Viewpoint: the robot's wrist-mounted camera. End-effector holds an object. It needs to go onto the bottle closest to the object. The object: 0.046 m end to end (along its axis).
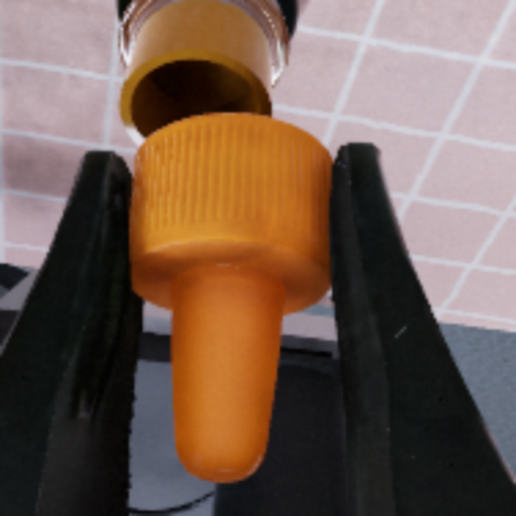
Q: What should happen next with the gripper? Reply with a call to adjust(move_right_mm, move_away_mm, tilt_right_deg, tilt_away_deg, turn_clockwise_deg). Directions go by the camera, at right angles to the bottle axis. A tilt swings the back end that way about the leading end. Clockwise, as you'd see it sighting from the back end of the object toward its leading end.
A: adjust(-6.8, -1.7, -1, -14, 0)
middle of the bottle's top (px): (195, 113)
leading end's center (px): (233, 170)
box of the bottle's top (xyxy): [118, 49, 272, 168]
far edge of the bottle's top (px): (192, 168)
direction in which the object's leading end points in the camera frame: [0.04, -0.86, 0.51]
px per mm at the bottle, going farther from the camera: 4.7

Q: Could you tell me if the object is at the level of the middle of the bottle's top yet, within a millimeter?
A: no
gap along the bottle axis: 11 mm
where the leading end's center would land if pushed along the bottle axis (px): (235, 124)
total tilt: 14°
